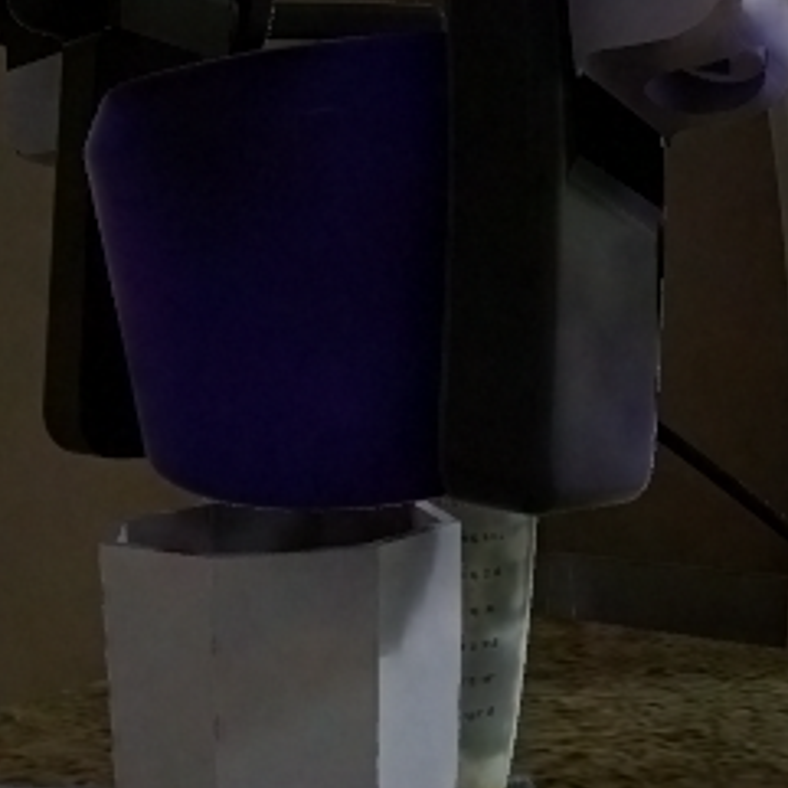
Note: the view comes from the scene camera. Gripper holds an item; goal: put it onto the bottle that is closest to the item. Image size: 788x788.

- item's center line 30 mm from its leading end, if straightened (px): [333, 81]
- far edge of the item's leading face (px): [350, 383]

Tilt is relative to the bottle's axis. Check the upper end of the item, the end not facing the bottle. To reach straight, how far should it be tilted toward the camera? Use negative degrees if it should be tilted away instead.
-13°

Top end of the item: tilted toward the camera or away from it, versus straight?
Toward
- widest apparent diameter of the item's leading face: 431 px
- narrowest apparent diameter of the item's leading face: 139 px
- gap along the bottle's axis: 0.0067 m
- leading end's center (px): [364, 437]
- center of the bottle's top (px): [275, 521]

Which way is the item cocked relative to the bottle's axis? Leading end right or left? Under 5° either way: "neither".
neither

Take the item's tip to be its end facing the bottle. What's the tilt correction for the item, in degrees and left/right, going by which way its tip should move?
4° left
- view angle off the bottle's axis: 81°

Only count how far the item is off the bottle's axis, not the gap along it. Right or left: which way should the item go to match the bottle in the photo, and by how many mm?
Left, 7.8 mm

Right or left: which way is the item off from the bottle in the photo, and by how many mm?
Right, 7.8 mm

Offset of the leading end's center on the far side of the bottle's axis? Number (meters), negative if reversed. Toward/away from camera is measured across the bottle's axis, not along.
-0.0007
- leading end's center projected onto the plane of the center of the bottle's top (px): [367, 518]
